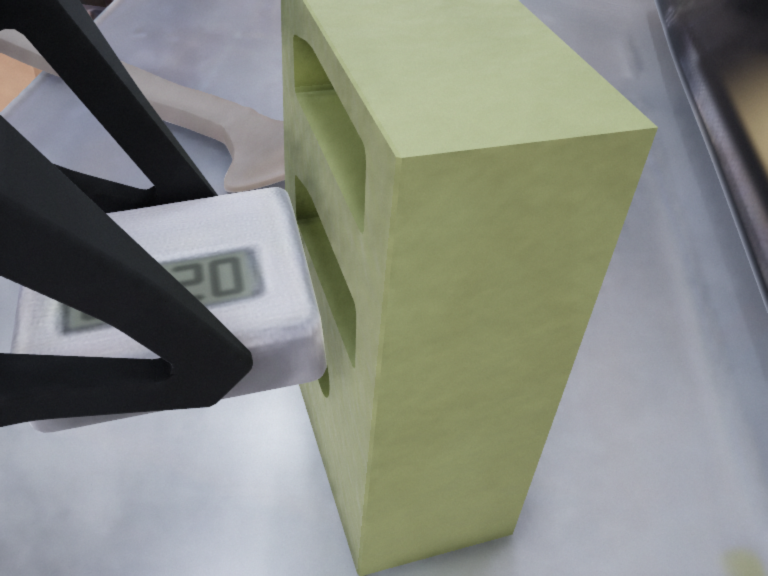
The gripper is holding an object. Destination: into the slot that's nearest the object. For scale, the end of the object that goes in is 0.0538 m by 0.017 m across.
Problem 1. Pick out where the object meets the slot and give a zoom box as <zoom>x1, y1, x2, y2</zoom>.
<zoom>40, 106, 510, 576</zoom>
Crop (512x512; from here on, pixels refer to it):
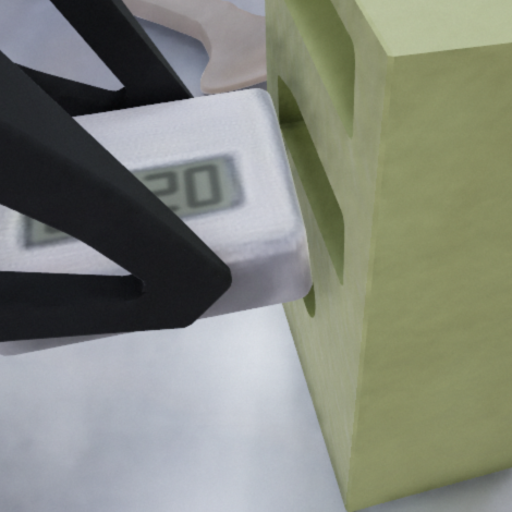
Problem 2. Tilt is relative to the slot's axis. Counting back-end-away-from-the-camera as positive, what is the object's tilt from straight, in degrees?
7 degrees
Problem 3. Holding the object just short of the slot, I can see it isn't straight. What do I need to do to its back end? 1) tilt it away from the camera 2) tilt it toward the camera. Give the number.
2
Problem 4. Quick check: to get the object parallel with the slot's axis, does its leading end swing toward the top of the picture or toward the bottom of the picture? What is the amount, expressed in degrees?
1° down
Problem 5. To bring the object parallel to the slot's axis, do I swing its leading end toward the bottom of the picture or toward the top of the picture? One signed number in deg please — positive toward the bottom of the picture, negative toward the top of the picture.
1
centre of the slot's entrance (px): x=307, y=164
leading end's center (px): x=289, y=175
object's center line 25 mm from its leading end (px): x=167, y=197
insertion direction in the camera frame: [0.95, -0.16, 0.27]
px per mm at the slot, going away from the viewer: 1.0
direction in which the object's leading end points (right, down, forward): [0.97, -0.18, 0.15]
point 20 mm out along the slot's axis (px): x=211, y=179
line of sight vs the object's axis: 87°
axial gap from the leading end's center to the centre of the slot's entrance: 4 mm
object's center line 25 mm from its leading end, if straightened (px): x=166, y=194
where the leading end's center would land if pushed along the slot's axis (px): x=309, y=172
